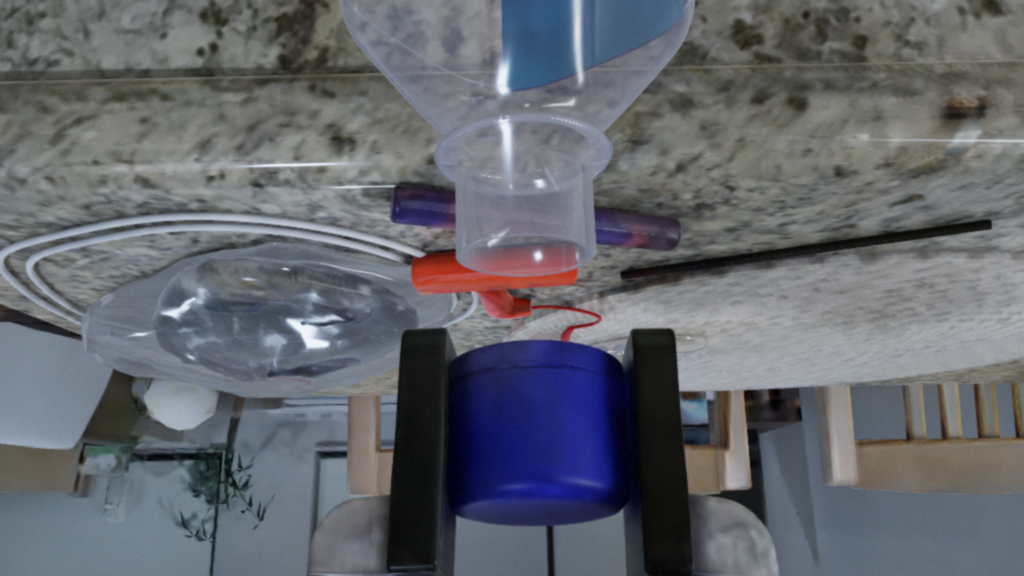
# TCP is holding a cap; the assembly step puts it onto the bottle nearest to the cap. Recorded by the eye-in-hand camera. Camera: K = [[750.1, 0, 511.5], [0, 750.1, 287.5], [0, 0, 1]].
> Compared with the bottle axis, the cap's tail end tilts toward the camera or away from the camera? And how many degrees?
toward, 11°

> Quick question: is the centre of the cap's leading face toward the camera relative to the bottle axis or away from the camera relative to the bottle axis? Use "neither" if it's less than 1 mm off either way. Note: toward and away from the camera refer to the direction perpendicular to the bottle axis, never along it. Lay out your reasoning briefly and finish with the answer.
Leading end at [533, 373], bottle at [526, 256]
Gap along the axis ≈ 21.1 mm
Pushed straight on, it lands at [530, 257]
Its miss has a component of 0.9 px away from the camera
Scale that way ≈ 1.78 px/mm
Offset = 0.9 / 1.78 = 0.5 mm
Answer: neither

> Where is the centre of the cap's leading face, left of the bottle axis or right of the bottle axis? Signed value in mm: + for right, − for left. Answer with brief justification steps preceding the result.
Leading end at [533, 373], bottle at [526, 256]
Gap along the axis ≈ 21.1 mm
Pushed straight on, it lands at [530, 257]
Its miss has a component of 4.7 px right
Scale that way ≈ 5.56 px/mm
Offset = 4.7 / 5.56 = 0.8 mm
Answer: +0.8

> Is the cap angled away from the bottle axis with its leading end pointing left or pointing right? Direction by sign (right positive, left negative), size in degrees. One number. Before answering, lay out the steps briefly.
Leading end at [533, 373]
20 mm back along its center line: [536, 491]
If it were straight, that would be at [536, 493]
The difference has a component of 0.3 px left
At about 6.15 px/mm, that's 0.3 / 6.15 = 0.0 mm
Its tail end leans asin(0.0 / 20) = 0° that way
Answer: 0
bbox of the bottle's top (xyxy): [455, 231, 596, 276]
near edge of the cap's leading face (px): [533, 338]
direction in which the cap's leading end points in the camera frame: [-0.01, -0.89, 0.45]
